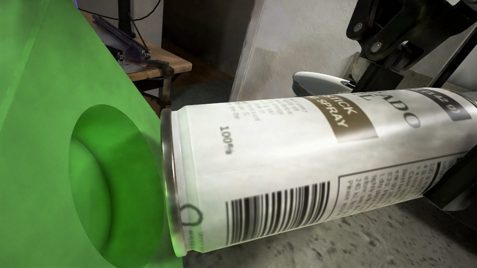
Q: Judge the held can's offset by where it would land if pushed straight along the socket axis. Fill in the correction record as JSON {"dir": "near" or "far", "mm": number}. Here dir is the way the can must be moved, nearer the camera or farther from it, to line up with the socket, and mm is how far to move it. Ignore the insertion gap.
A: {"dir": "near", "mm": 5.3}
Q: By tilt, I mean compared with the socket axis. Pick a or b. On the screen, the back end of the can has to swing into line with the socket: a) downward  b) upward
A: b
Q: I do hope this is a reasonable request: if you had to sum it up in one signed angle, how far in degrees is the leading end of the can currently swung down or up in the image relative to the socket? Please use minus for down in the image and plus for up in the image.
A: +8.7°
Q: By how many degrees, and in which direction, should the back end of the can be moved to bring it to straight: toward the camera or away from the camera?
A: 12.3°, toward the camera
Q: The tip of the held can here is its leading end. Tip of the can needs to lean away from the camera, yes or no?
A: Yes
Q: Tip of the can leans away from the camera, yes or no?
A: No
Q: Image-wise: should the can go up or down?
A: Up
